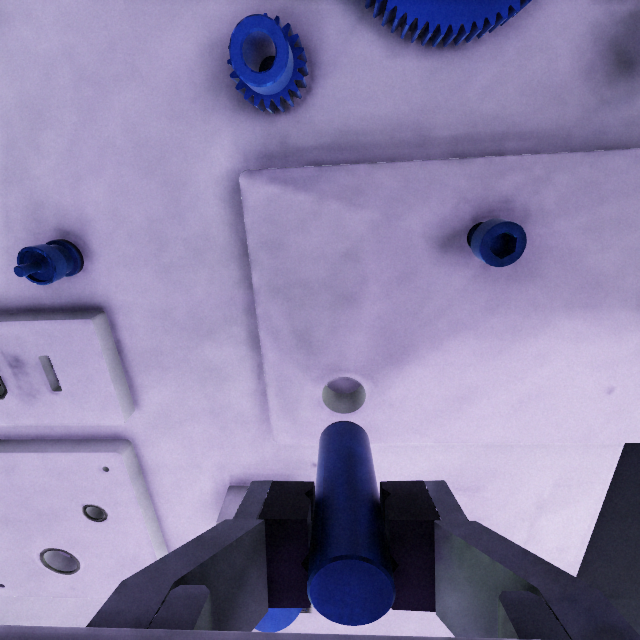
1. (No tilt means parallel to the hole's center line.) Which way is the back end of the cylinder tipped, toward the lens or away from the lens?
Toward the lens
